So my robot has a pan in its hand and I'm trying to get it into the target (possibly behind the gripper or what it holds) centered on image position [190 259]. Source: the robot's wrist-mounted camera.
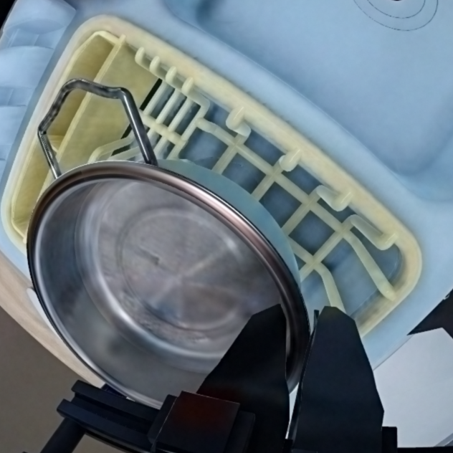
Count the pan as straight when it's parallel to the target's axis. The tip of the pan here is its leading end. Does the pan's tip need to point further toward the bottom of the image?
Yes
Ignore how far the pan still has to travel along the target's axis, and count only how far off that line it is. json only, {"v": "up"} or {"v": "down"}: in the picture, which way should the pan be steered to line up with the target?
{"v": "up"}
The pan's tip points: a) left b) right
b
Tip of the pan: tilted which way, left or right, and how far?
6.9° to the right
